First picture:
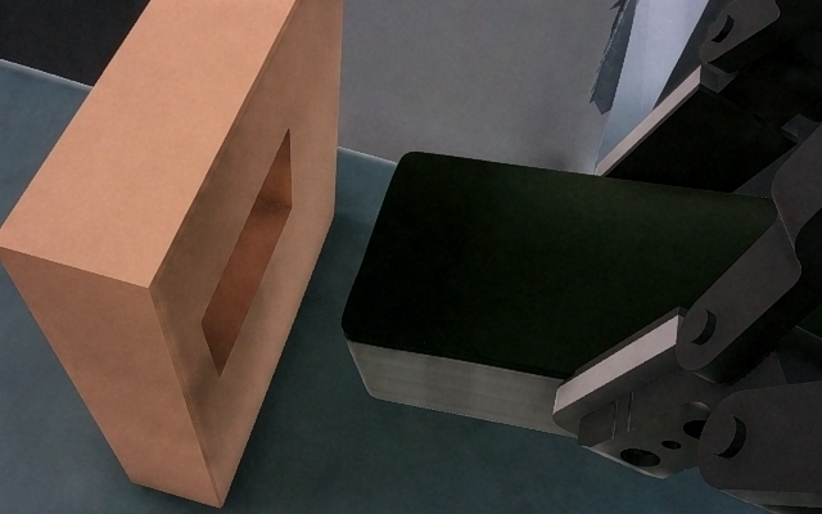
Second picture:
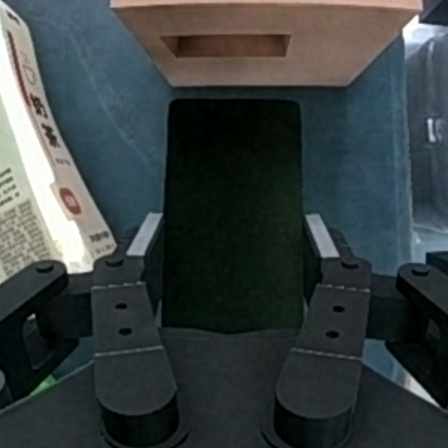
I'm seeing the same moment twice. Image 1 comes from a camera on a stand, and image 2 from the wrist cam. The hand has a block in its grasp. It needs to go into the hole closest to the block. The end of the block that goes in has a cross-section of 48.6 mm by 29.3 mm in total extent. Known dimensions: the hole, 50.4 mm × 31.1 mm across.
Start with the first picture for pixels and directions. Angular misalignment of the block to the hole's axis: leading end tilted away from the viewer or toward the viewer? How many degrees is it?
10° away
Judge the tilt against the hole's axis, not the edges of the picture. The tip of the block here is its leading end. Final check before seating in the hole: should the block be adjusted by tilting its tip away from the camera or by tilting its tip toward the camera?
It should be adjusted by tilting its tip 10° toward the camera.
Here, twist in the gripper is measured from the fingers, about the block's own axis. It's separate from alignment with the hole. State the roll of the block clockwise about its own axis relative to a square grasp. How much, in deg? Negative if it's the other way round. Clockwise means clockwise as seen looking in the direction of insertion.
2
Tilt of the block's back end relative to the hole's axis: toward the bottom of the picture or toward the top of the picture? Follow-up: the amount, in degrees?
6° up
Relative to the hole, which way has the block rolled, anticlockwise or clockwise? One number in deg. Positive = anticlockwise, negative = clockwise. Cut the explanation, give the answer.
-3
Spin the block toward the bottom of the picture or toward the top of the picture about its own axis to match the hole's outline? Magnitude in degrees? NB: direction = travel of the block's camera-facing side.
3° down
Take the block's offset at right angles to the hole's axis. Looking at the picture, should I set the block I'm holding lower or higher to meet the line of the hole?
lower
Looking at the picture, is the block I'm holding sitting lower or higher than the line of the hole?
higher
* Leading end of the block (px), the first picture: [378, 272]
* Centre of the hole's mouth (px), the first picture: [253, 255]
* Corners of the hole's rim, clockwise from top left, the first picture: [289, 124], [292, 207], [216, 386], [200, 319]
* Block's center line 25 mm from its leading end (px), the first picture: [492, 291]
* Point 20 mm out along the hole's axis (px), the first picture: [341, 280]
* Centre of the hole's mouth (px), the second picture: [226, 46]
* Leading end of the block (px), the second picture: [234, 111]
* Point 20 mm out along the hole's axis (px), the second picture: [226, 94]
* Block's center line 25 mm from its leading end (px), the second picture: [233, 173]
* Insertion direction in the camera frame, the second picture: [0.00, -1.00, 0.06]
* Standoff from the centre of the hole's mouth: 27.3 mm
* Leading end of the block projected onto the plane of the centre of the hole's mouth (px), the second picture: [234, 45]
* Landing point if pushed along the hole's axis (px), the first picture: [257, 239]
